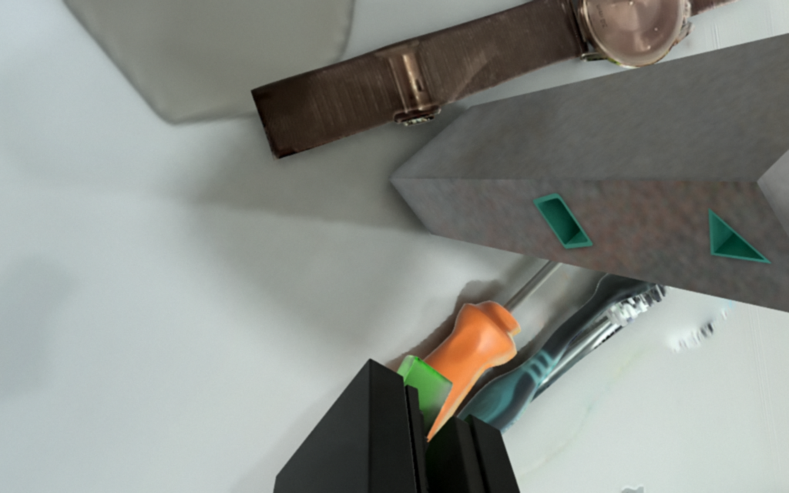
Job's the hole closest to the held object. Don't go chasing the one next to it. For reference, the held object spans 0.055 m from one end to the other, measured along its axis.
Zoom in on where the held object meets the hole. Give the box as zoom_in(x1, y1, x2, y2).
zoom_in(390, 130, 700, 440)
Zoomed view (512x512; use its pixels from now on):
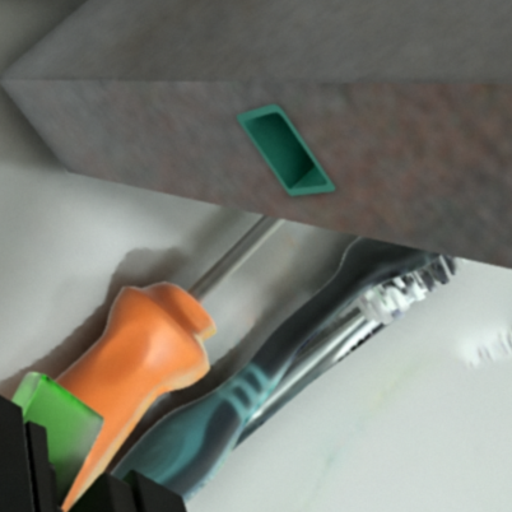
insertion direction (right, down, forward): [0.74, -0.65, 0.18]
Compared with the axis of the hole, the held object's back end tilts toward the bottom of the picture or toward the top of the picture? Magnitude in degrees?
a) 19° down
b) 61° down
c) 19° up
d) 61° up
a
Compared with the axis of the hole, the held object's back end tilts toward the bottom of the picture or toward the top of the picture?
down
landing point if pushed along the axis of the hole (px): (301, 171)
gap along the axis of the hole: 3.6 cm
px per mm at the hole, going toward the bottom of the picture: 9.0
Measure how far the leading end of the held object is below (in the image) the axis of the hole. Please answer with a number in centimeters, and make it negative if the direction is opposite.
+0.3
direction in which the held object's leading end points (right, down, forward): [0.48, -0.84, 0.26]
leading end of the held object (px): (67, 390)
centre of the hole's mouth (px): (284, 152)
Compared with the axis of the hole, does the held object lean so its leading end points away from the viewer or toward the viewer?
away
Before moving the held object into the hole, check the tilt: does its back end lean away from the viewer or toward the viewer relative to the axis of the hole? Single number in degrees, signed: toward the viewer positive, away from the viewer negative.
+2
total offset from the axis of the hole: 0.3 cm
